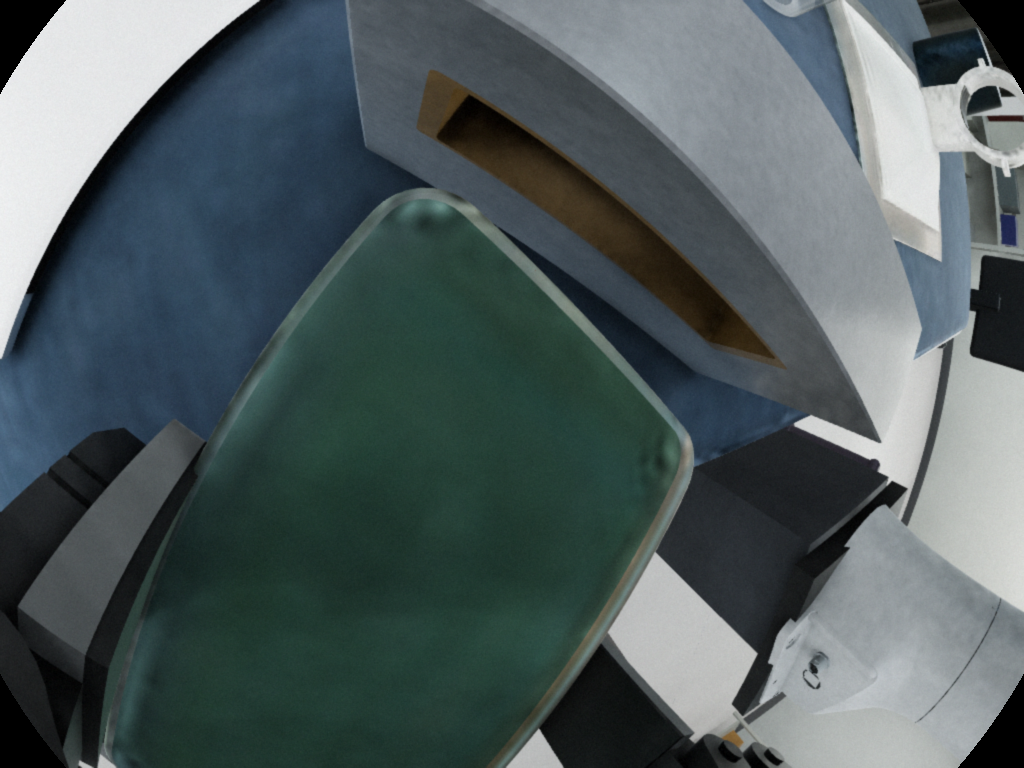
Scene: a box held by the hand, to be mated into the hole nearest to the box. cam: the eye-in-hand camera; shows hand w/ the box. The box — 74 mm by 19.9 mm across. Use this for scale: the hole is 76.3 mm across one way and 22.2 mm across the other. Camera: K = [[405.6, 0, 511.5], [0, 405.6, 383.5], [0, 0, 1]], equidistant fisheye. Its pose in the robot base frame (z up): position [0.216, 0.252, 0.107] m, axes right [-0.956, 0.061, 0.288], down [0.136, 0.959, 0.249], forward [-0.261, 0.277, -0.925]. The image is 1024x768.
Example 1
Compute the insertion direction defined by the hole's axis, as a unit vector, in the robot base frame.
[-0.58, -0.81, 0.00]
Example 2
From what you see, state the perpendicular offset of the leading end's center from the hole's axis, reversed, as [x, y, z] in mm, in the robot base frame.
[-0.3, 0.2, 0.1]
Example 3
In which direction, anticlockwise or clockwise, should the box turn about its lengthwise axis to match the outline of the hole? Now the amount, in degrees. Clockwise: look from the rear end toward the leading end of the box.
6.2° anticlockwise
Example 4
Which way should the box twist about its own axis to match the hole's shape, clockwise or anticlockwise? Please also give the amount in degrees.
6.2° anticlockwise
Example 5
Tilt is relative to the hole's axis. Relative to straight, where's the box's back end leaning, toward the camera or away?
It's leaning toward the camera.
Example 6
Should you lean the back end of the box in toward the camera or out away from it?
away
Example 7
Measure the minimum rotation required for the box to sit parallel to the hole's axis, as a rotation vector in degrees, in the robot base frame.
[-13, 10, 8]
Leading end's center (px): (569, 340)
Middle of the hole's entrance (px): (626, 244)
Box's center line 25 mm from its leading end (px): (492, 467)
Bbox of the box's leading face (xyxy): [405, 179, 698, 441]
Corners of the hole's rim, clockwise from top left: (455, 85), (776, 359), (707, 341), (435, 138)
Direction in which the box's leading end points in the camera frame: [0.51, -0.82, 0.24]
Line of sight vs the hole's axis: 69.1°
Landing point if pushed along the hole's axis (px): (624, 243)
